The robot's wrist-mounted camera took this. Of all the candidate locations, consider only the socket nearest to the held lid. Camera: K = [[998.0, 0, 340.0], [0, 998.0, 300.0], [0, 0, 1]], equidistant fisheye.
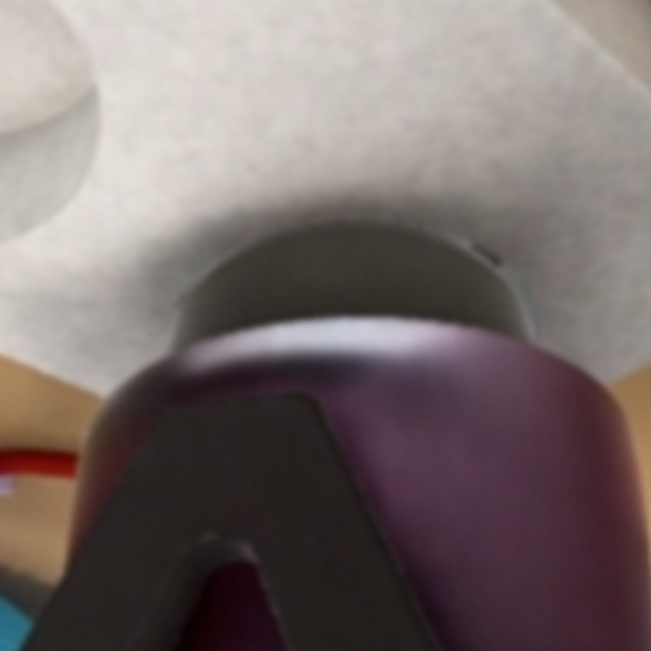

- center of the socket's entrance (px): (355, 346)
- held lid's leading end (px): (350, 324)
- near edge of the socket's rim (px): (352, 222)
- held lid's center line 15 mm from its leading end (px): (350, 419)
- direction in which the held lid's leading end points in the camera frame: [0.00, -0.80, 0.59]
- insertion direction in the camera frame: [-0.01, -0.80, 0.60]
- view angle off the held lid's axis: 55°
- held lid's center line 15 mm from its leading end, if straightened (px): (352, 418)
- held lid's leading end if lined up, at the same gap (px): (355, 364)
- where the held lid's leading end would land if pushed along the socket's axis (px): (350, 305)

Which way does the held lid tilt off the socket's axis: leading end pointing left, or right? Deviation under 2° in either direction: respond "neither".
neither

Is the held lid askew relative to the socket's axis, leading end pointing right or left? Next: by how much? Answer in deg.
1° right

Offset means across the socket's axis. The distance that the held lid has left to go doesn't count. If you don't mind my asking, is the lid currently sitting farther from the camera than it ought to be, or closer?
closer

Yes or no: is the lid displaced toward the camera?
Yes
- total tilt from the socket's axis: 1°
